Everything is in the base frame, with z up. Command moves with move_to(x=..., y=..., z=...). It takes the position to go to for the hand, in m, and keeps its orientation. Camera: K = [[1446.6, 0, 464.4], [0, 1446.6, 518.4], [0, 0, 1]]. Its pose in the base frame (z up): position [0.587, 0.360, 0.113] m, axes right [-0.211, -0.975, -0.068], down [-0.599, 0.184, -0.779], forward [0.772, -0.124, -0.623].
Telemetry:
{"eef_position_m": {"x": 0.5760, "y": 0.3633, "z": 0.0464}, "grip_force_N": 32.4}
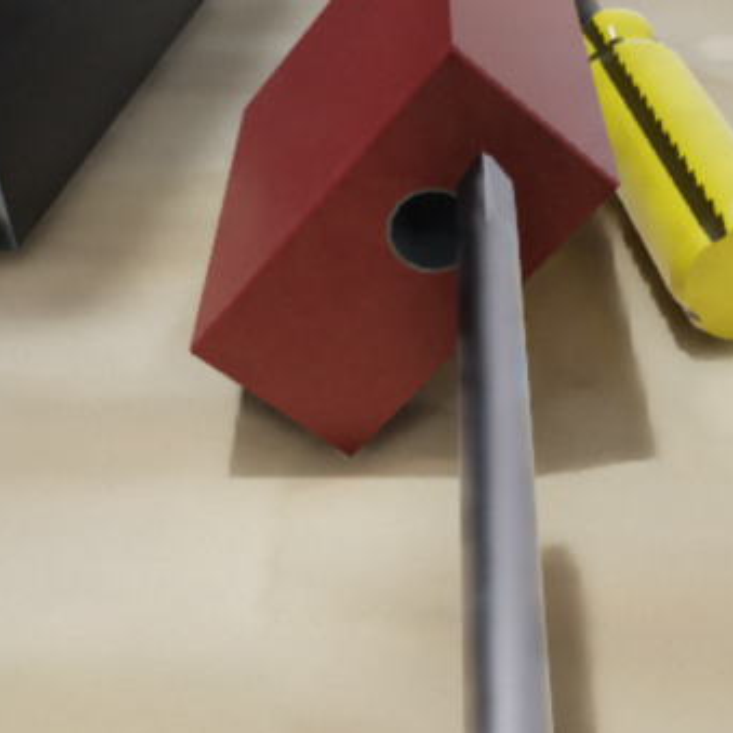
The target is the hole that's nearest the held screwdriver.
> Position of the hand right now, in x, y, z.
{"x": 0.5760, "y": 0.3633, "z": 0.0464}
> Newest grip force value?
32.4 N
